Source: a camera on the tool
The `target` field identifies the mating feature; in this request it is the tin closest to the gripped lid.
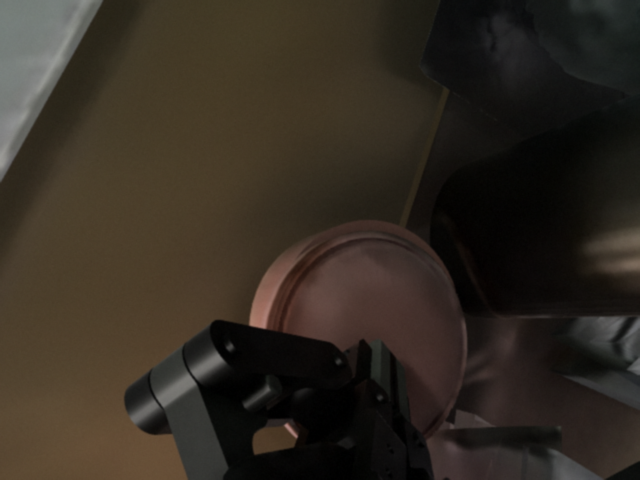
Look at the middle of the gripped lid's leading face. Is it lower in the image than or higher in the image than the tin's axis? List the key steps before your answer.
Leading end at [363, 343], tin at [374, 325]
Gap along the axis ≈ 3.7 mm
Pushed straight on, it lands at [358, 342]
Its miss has a component of 17.5 px down in the image
Scale that way ≈ 2.47 px/mm
Offset = 17.5 / 2.47 = 7.1 mm
Final answer: Lower
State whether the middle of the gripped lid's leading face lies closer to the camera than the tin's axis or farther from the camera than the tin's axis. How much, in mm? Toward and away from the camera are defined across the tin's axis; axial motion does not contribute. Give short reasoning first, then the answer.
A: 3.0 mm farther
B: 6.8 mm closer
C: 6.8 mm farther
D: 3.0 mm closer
Leading end at [363, 343], tin at [374, 325]
Gap along the axis ≈ 3.7 mm
Pushed straight on, it lands at [358, 342]
Its miss has a component of 14.9 px closer to the camera
Scale that way ≈ 2.18 px/mm
Offset = 14.9 / 2.18 = 6.8 mm
Final answer: B
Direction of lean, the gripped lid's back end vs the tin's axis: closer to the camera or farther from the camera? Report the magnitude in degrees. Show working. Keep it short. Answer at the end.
If it were straight, the gripped lid would be seen about 27° from end-on
It's seen about 29° from end-on
Its back end leans 29 - 27 = 2° farther from the camera, so its leading end points closer to the camera
Final answer: 2° farther
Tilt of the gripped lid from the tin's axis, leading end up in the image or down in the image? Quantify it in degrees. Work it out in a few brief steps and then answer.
Leading end at [363, 343]
10 mm back along its center line: [375, 343]
If it were straight, that would be at [374, 343]
The difference has a component of 0.6 px up in the image
At about 2.64 px/mm, that's 0.6 / 2.64 = 0.2 mm
Its back end leans asin(0.2 / 10) = 1° that way, so its leading end points down in the image
Final answer: 1° down
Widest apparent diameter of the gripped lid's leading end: 226 px
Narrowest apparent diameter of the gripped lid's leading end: 194 px
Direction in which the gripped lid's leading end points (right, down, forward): [-0.41, 0.15, 0.90]
